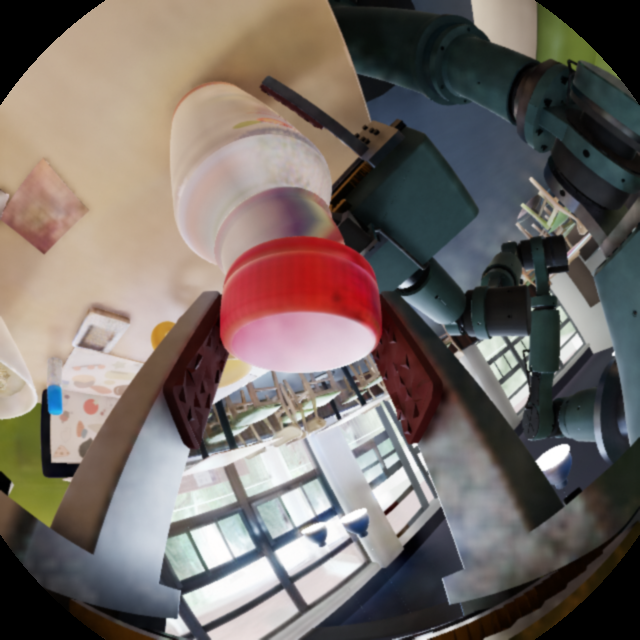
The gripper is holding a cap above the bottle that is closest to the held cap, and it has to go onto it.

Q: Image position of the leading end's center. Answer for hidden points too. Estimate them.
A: (300, 291)

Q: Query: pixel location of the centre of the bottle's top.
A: (290, 269)

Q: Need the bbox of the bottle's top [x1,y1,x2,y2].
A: [229, 219, 345, 307]

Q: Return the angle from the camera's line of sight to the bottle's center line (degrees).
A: 52°

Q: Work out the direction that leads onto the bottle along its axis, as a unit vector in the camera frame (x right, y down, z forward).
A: [-0.42, -0.80, 0.42]

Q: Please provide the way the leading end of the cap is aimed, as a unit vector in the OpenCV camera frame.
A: [-0.05, -0.87, 0.50]

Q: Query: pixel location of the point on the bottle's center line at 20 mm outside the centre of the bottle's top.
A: (319, 325)

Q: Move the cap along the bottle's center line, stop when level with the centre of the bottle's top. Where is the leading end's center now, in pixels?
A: (289, 269)

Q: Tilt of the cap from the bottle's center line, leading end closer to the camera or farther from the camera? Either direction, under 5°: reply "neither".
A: Farther

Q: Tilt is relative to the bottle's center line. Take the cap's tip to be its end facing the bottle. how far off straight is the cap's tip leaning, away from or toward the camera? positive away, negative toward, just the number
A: +7°

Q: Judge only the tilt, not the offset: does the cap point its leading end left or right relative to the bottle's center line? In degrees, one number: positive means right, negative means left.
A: +21

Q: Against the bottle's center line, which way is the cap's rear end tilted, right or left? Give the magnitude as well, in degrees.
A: Left, 21°

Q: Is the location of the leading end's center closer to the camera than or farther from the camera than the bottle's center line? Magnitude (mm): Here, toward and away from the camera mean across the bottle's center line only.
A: Closer, 0.2 mm

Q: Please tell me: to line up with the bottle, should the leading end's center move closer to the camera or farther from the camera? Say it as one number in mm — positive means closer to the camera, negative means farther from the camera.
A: -0.2

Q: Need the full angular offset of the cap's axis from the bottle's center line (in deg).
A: 22°
